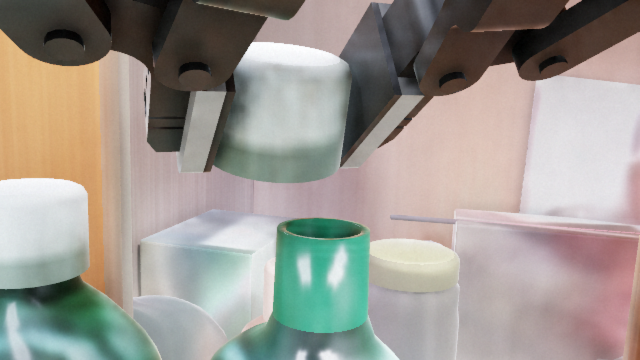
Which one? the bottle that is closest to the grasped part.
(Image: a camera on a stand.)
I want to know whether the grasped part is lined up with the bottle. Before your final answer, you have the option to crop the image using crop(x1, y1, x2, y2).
crop(160, 0, 460, 300)
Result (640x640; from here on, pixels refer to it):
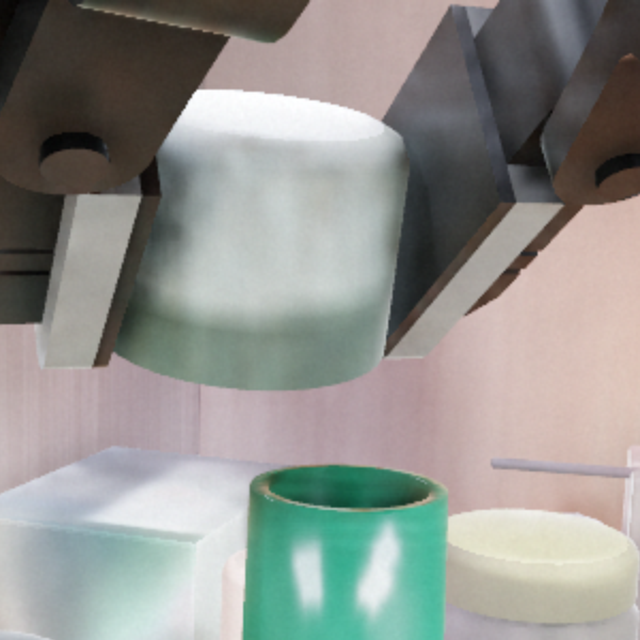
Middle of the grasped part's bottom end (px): (242,334)
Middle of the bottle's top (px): (349,487)
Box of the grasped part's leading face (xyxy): [98, 287, 383, 391]
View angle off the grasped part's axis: 70°
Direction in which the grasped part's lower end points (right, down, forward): [-0.12, 0.92, 0.38]
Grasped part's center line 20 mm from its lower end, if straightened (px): (247,147)
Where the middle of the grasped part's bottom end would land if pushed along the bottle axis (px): (239,481)
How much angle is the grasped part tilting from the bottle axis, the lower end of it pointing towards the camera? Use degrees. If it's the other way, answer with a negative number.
-13
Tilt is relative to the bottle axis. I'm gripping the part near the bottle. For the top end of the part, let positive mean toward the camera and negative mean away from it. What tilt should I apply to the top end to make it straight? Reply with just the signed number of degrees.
-13
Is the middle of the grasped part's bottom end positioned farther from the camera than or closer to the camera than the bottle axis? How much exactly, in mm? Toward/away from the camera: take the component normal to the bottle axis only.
Farther, 1.2 mm
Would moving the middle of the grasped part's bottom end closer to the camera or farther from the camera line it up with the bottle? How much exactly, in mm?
Closer, 1.2 mm
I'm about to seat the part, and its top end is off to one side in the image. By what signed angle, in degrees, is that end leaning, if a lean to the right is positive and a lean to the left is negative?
4°
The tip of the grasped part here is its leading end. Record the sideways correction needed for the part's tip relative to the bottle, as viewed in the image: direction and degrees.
Right, 4°
